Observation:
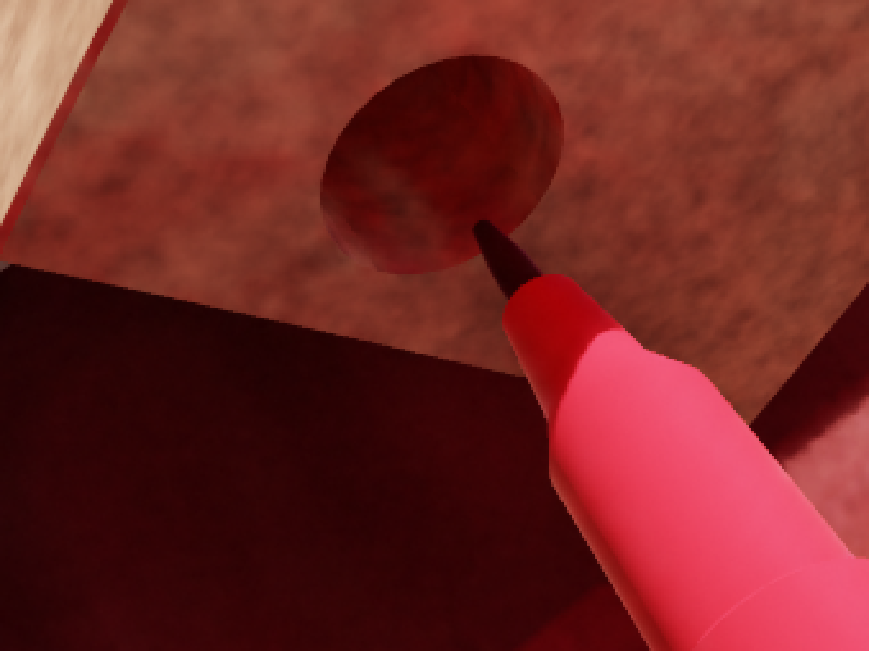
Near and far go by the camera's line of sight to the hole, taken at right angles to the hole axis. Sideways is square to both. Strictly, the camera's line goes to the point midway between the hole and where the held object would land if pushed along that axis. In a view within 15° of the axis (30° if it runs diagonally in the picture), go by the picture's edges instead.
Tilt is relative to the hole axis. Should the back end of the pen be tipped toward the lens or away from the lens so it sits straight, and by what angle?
Away from the lens, 3°
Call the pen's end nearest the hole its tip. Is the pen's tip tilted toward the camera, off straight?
No.
